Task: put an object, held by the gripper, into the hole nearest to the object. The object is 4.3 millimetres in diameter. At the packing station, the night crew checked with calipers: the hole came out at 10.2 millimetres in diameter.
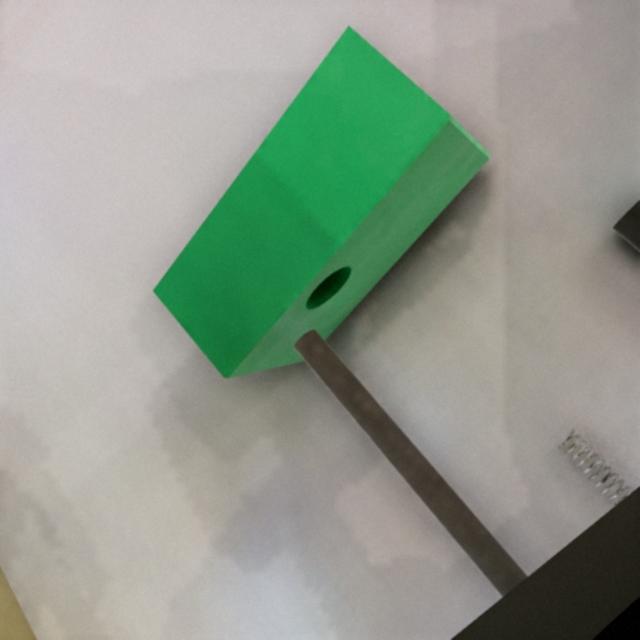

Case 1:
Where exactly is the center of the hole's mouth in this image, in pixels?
(328, 288)
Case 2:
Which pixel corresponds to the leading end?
(305, 339)
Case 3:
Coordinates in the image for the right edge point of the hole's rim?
(351, 267)
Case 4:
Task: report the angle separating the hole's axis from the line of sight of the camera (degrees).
72 degrees
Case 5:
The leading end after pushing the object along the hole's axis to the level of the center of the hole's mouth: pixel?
(280, 311)
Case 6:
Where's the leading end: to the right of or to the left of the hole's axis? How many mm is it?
Left, 8.5 mm
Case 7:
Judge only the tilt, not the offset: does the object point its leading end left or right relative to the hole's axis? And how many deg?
Right, 1 degree
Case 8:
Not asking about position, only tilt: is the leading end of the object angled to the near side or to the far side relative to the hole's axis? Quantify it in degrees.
Far side, 4 degrees
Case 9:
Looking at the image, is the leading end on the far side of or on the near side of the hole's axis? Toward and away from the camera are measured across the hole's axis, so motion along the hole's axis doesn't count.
Near side
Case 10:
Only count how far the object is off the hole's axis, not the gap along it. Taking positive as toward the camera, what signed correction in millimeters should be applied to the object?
-7.9 mm
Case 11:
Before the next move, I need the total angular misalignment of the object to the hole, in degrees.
4 degrees
